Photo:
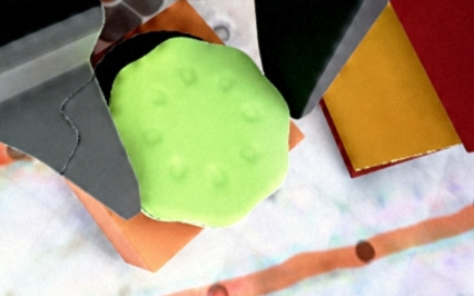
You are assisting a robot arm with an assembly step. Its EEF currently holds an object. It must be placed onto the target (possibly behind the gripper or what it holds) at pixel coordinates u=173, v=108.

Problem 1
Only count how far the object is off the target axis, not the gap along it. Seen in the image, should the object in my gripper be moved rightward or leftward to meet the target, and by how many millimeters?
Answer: Leftward, 4 mm
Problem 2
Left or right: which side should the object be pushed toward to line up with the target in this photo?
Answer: left
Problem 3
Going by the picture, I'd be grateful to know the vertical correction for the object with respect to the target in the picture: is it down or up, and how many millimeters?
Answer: Up, 7 mm
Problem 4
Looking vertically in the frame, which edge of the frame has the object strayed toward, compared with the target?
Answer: The bottom edge
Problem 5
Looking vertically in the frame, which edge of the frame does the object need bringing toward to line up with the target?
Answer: The top edge
